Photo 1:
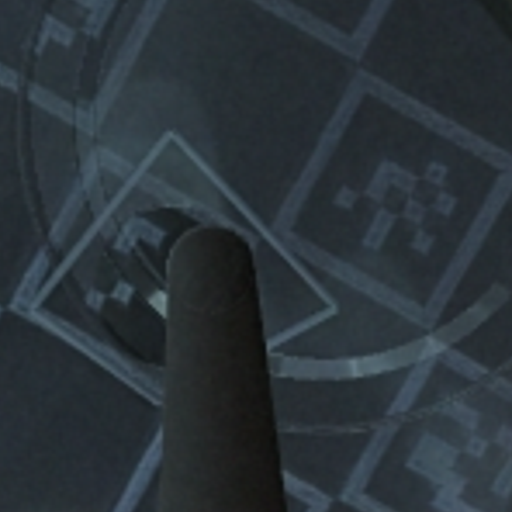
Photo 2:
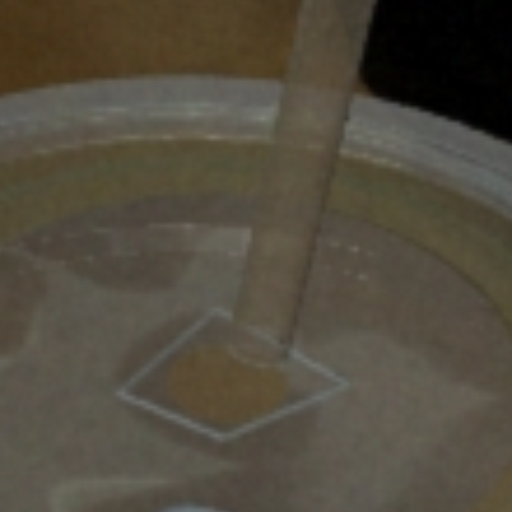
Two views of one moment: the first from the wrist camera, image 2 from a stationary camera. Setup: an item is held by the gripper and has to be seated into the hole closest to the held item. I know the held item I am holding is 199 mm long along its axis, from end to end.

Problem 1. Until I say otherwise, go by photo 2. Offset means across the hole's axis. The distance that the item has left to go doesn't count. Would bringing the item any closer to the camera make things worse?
No
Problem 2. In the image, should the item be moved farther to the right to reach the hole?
No
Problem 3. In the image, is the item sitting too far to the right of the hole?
Yes
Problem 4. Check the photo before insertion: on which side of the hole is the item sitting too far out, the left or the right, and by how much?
The right, 2 mm
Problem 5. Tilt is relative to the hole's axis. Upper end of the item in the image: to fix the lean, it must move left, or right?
left
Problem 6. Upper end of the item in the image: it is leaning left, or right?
right
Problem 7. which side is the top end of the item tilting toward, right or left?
right
